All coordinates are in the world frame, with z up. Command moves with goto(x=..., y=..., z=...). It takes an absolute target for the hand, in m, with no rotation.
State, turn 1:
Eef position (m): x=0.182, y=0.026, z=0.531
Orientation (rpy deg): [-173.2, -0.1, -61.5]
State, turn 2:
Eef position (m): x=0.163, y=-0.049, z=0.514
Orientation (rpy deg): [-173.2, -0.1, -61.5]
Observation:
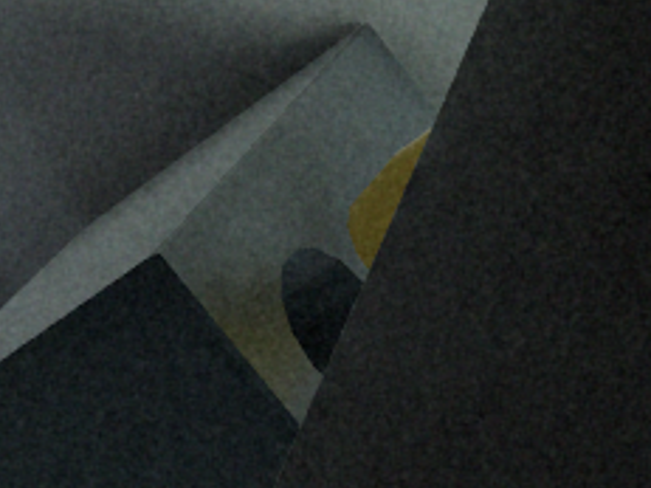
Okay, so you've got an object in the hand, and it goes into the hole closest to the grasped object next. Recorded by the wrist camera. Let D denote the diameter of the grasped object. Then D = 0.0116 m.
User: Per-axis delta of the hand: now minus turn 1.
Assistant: x=-0.019, y=-0.075, z=-0.017

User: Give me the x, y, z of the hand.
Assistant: x=0.163, y=-0.049, z=0.514
